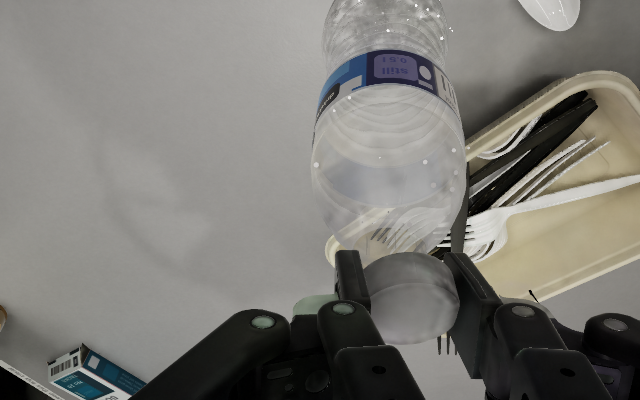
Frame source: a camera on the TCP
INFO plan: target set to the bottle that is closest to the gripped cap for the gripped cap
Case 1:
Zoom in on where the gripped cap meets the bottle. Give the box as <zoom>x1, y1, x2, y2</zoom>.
<zoom>310, 180, 500, 370</zoom>
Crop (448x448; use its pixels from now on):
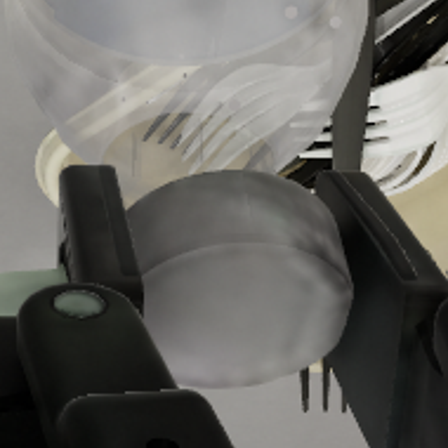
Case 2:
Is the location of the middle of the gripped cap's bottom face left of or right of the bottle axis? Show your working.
Leading end at (220, 245), bottle at (188, 222)
Gap along the axis ≈ 9.5 mm
Pushed straight on, it lands at (217, 189)
Its miss has a component of 30.1 px right
Scale that way ≈ 7.46 px/mm
Offset = 30.1 / 7.46 = 4.0 mm
Answer: right
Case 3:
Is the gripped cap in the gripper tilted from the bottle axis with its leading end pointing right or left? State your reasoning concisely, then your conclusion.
Leading end at (220, 245)
10 mm back along its center line: (231, 309)
If it were straight, that would be at (223, 309)
The difference has a component of 7.9 px right
At about 8.3 px/mm, that's 7.9 / 8.3 = 1.0 mm
Its rear end leans asin(1.0 / 10) = 6° that way, so its leading end points left
Answer: left
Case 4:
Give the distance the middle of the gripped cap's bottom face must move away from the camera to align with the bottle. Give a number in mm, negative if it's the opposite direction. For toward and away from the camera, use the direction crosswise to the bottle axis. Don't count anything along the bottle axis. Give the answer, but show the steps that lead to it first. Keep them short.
Leading end at (220, 245), bottle at (188, 222)
Gap along the axis ≈ 9.5 mm
Pushed straight on, it lands at (217, 189)
Its miss has a component of 32.3 px toward the camera
Scale that way ≈ 4.91 px/mm
Offset = 32.3 / 4.91 = 6.6 mm
Answer: 6.6
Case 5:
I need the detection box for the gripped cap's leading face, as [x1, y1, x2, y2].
[104, 165, 336, 316]
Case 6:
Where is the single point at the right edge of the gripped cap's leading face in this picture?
(337, 235)
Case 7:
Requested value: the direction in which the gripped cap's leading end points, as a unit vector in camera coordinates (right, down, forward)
[-0.02, -0.66, 0.75]
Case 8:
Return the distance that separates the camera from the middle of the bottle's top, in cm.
17.7 cm
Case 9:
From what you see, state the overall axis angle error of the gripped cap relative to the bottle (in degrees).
5°
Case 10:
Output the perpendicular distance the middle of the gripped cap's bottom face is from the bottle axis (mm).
7.7 mm
